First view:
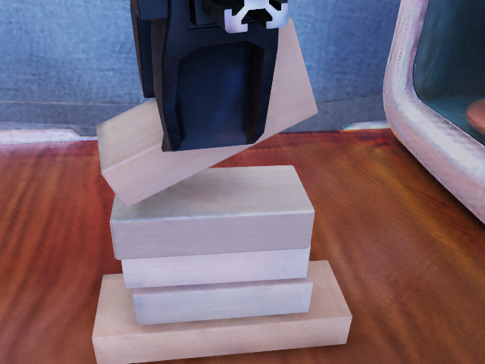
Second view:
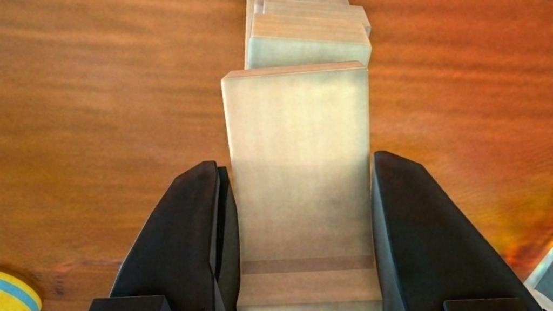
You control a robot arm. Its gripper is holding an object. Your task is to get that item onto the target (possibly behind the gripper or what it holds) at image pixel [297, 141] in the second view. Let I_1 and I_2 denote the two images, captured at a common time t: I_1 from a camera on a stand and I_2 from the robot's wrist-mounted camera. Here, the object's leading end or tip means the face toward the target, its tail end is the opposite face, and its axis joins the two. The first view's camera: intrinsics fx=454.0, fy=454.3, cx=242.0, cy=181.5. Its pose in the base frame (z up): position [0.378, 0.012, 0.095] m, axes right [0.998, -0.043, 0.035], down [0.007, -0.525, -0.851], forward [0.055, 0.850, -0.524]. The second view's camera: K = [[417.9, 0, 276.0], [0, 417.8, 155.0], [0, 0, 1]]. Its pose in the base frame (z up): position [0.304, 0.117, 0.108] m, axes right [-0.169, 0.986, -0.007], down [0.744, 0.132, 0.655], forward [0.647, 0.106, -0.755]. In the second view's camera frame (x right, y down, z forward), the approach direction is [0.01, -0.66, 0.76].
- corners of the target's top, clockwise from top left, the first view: (118, 169), (294, 162), (317, 212), (107, 222)
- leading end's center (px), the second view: (302, 185)
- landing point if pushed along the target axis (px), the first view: (210, 188)
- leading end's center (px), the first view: (210, 137)
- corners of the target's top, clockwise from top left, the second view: (247, 35), (375, 45), (332, 216), (240, 210)

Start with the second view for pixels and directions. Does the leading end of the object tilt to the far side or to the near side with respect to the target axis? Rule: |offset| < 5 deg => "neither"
far side

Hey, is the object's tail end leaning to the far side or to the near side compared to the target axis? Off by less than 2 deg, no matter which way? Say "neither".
near side
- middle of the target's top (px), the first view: (211, 189)
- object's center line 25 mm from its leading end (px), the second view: (304, 235)
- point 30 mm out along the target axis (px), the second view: (301, 223)
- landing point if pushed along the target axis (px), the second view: (300, 140)
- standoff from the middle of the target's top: 18.0 mm

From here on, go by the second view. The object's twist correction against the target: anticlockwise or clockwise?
The twist correction is clockwise.

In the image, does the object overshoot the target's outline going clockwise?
No.
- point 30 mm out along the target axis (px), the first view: (211, 101)

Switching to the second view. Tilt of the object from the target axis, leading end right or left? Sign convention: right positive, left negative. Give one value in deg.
+1

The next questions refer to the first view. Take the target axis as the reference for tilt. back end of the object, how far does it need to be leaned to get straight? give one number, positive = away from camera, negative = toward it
+6°

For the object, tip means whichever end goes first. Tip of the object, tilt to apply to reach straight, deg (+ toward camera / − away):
6°
